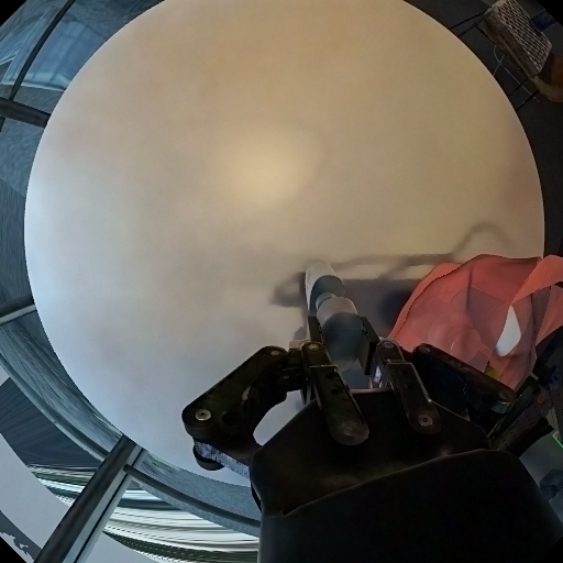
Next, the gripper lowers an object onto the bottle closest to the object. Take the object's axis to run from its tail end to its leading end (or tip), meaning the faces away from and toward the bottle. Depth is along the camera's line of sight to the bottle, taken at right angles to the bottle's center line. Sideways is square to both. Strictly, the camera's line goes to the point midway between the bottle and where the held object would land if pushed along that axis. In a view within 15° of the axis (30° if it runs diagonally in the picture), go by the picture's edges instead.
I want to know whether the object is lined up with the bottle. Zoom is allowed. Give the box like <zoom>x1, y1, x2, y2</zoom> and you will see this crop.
<zoom>280, 260, 390, 370</zoom>
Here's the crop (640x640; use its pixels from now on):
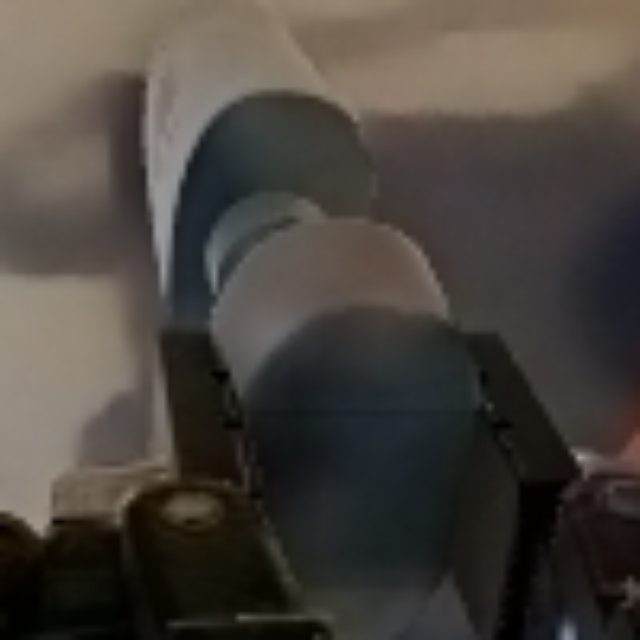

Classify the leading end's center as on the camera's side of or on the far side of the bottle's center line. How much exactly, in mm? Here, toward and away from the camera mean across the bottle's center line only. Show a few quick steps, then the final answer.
Leading end at (316, 398), bottle at (285, 288)
Gap along the axis ≈ 22.4 mm
Pushed straight on, it lands at (294, 330)
Its miss has a component of 43.0 px away from the camera
Scale that way ≈ 7.32 px/mm
Offset = 43.0 / 7.32 = 5.9 mm
Final answer: far side, 5.9 mm

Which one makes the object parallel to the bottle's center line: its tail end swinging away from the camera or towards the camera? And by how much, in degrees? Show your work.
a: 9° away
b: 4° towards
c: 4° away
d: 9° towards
If it were straight, the object would be seen about 24° from end-on
It's seen about 33° from end-on
Its tail end leans 33 - 24 = 9° away from the camera, so its leading end points towards the camera
Final answer: d
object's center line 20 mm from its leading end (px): (346, 497)
